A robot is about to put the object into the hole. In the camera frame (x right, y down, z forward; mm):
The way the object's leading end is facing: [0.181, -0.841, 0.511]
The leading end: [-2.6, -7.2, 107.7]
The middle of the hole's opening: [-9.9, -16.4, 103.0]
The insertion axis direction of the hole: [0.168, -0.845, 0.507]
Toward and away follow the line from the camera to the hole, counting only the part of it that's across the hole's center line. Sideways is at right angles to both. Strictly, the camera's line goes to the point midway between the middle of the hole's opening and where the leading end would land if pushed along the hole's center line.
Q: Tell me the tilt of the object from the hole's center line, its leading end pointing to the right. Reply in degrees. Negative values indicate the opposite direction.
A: 1

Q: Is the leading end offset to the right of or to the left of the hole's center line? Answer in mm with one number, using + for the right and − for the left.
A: 10

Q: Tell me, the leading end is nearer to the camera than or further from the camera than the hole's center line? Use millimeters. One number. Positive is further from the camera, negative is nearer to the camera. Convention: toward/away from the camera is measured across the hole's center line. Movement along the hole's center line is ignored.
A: 7
